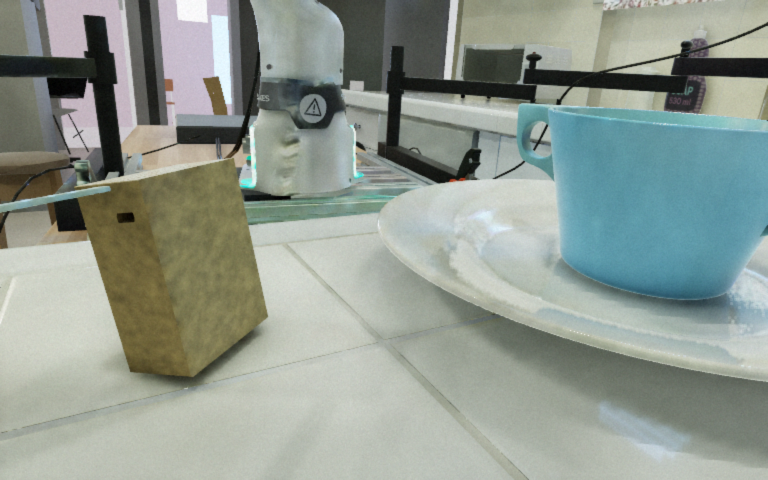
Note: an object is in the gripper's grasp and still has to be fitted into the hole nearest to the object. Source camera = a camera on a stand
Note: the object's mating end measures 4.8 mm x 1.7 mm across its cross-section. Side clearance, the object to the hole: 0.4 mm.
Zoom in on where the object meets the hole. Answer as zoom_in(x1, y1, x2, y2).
zoom_in(0, 90, 200, 290)
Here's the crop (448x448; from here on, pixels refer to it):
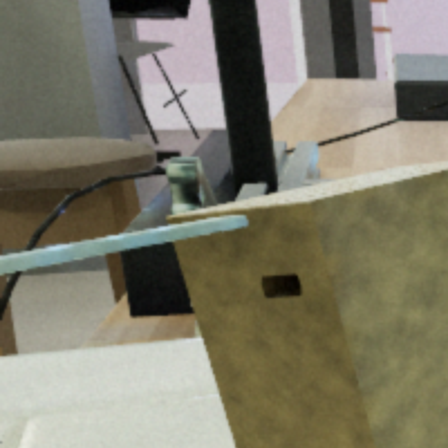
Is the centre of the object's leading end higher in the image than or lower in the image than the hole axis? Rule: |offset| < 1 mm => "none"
Higher
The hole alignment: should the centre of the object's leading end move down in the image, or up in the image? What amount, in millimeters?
Down, 8.1 mm
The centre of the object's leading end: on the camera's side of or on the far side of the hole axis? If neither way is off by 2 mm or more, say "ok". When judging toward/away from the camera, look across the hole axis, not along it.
ok
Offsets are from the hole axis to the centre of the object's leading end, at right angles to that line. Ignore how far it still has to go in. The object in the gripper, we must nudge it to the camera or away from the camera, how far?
To the camera, 0.9 mm.
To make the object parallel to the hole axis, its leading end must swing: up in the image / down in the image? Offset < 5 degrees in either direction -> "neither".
neither
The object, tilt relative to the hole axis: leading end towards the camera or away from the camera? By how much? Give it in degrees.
0 degrees
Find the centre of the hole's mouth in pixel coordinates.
[281, 286]
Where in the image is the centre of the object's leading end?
[234, 221]
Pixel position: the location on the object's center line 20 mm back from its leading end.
[50, 261]
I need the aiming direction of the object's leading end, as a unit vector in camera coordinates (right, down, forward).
[0.34, -0.28, 0.90]
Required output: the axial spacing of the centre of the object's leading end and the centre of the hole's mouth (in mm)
1.9 mm
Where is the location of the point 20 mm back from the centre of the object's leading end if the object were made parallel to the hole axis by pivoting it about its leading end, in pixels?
[52, 263]
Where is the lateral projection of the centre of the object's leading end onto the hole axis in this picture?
[267, 290]
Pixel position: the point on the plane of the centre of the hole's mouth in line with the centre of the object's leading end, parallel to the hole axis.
[248, 217]
